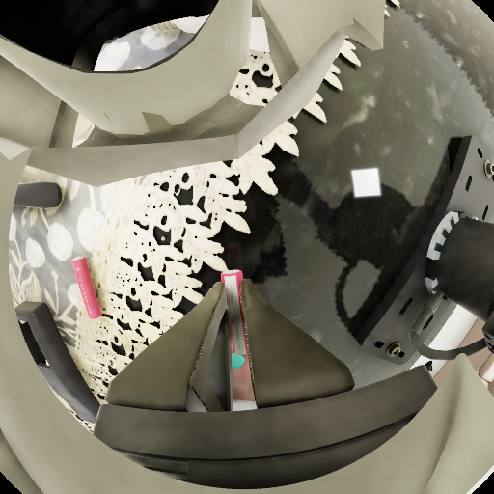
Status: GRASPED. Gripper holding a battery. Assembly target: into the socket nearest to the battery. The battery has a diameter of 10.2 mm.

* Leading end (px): (242, 352)
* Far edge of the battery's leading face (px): (241, 348)
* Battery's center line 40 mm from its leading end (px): (232, 280)
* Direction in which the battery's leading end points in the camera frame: [0.12, 0.99, 0.08]
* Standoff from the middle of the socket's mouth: 1.8 mm
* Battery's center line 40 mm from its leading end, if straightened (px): (233, 285)
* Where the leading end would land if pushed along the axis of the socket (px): (242, 354)
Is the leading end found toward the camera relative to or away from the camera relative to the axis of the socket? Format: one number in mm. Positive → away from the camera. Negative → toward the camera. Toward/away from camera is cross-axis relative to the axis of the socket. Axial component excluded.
3.8
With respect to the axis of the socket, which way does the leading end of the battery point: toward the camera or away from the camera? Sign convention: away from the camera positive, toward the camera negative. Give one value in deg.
-10
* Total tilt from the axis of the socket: 10 degrees
